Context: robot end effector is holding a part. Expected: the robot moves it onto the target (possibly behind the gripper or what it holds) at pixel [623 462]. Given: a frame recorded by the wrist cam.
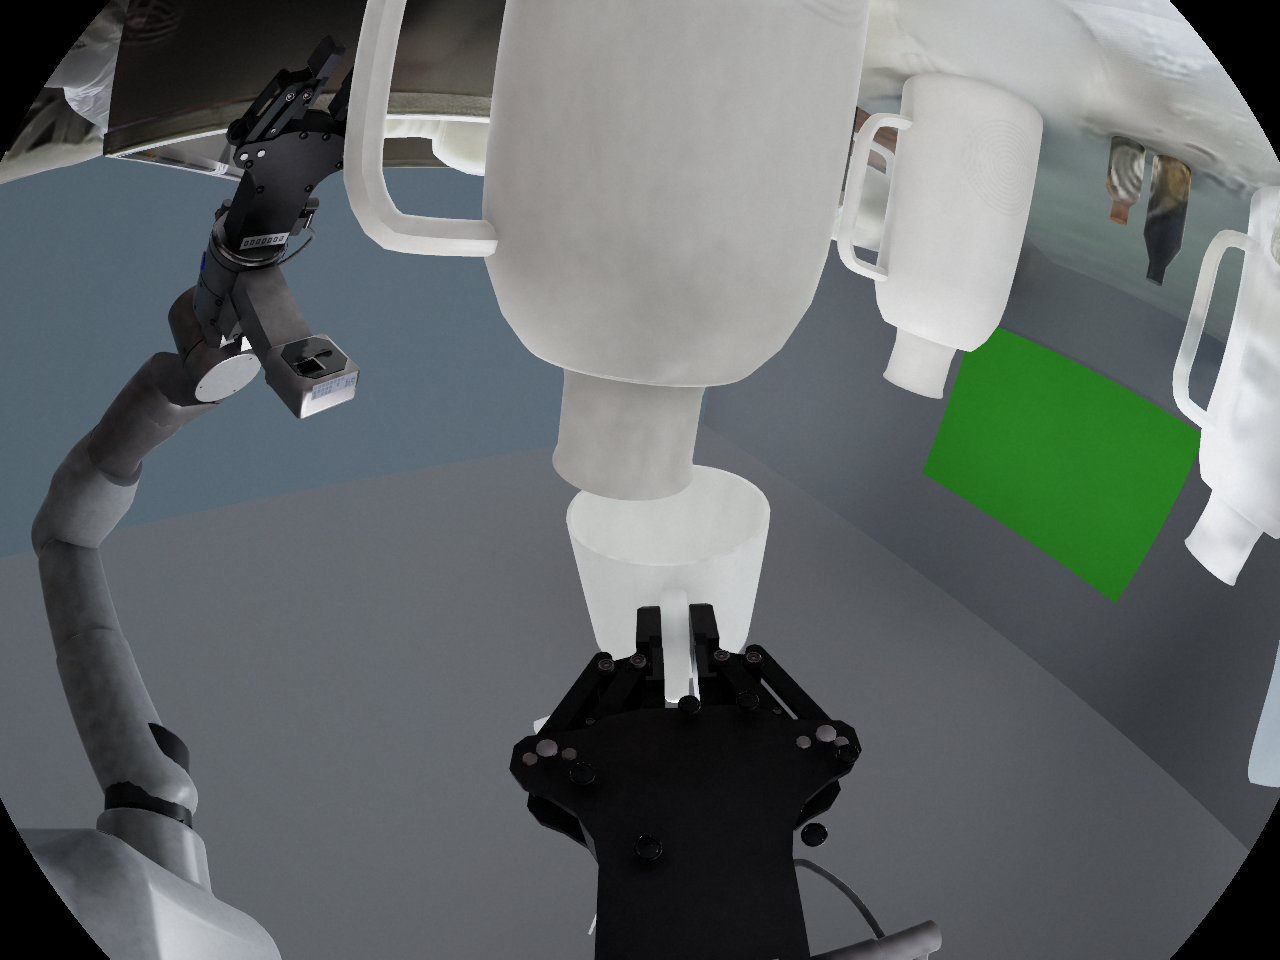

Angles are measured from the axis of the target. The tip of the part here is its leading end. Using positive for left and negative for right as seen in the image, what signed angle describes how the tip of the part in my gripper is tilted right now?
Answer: 11°

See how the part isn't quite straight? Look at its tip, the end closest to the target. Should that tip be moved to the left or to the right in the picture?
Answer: Right

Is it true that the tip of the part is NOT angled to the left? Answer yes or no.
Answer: no

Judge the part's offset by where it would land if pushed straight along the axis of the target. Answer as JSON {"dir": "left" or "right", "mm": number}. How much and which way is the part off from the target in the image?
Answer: {"dir": "right", "mm": 22.4}

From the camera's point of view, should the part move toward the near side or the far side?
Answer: Toward the far side.

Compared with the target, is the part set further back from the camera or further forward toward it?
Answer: Further forward

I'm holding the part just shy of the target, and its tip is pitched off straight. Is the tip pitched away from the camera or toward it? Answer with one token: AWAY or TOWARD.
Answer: AWAY

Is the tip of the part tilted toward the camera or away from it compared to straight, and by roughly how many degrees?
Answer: Away from the camera, 3°
